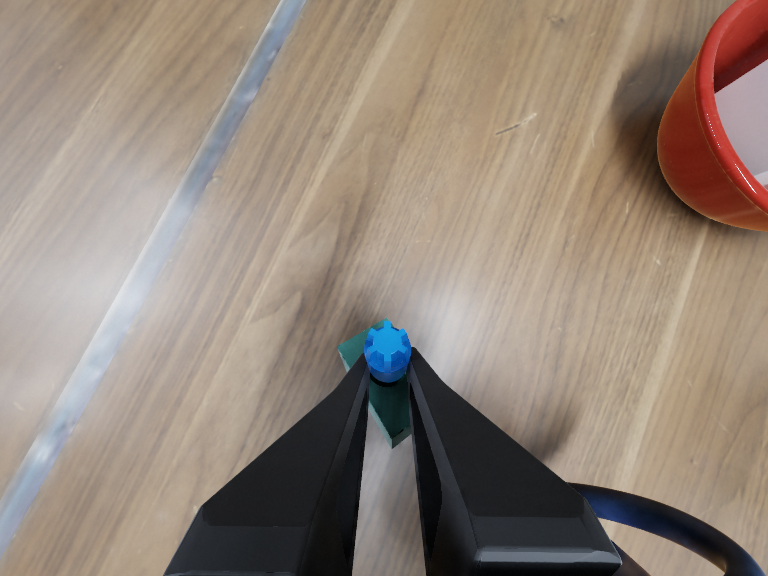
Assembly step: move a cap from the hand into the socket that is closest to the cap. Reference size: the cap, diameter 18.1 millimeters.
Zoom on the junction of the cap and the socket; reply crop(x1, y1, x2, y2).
crop(340, 310, 460, 430)
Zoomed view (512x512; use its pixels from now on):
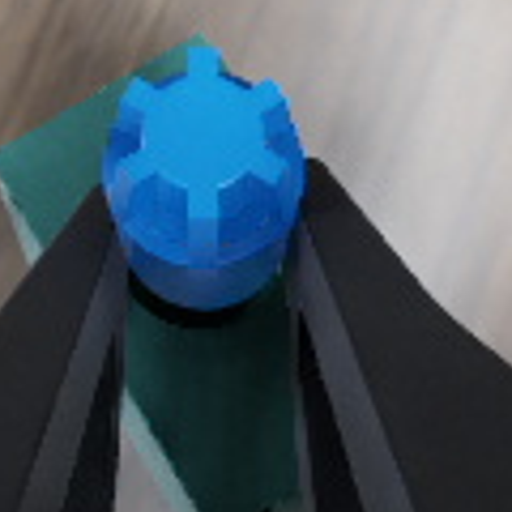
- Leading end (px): (204, 221)
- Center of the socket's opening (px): (200, 243)
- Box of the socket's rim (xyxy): [116, 164, 284, 329]
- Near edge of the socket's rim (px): (203, 329)
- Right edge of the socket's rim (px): (284, 240)
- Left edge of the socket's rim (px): (116, 246)
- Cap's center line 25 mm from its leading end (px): (202, 144)
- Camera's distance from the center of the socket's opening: 13.2 cm
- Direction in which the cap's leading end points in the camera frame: [0.02, 0.52, 0.86]
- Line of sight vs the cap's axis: 15 degrees
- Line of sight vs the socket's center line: 21 degrees
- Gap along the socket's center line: 12.9 mm
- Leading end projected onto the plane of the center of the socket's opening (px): (205, 264)

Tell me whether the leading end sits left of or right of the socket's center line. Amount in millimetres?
Right, 0.5 mm

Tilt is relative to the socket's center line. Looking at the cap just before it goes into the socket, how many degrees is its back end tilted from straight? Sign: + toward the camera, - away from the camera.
+7°

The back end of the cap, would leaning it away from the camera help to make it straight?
Yes

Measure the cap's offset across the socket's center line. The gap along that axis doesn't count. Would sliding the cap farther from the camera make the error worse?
No

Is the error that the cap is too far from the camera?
No
